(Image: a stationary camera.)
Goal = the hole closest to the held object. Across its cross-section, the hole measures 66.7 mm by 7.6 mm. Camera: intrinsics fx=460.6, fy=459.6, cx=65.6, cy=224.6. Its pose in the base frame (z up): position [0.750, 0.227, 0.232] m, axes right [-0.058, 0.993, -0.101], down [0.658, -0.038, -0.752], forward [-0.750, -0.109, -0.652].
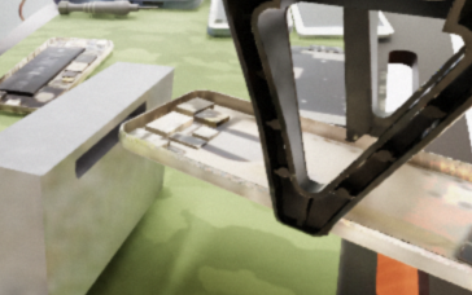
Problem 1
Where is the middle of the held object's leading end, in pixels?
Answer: (157,112)
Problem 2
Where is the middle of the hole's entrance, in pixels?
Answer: (115,135)
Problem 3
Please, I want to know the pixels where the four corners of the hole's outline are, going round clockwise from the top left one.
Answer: (75,161), (146,99), (145,116), (75,182)
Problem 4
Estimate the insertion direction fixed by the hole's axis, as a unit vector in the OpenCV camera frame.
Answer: [-0.88, -0.24, 0.41]
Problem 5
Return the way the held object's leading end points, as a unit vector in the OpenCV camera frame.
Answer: [-0.73, -0.42, 0.54]
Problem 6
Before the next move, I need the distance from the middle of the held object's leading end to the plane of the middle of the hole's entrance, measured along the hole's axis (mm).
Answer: 6.9
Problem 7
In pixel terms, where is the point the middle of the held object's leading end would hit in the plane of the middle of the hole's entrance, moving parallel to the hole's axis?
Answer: (141,109)
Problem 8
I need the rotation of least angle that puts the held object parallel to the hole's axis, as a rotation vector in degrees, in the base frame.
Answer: [2, -1, 15]
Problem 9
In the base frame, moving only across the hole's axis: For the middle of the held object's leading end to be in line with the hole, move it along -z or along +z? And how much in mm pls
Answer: 3.1 mm +z
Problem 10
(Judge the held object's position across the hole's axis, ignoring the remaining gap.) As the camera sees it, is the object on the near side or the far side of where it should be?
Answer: the far side
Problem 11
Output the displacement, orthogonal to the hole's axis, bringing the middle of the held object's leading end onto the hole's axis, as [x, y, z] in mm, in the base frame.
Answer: [25.1, -11.3, 3.1]
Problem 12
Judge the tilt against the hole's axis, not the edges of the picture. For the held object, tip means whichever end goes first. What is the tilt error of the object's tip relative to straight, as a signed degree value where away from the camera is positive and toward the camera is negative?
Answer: +12°
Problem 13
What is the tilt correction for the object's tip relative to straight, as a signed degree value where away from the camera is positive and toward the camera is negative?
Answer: -12°
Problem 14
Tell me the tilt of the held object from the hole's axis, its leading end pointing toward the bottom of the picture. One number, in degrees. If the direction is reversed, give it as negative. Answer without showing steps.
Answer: -10
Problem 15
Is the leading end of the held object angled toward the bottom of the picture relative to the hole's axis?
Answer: No
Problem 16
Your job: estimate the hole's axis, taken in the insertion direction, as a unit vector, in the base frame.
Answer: [-0.41, -0.91, 0.00]
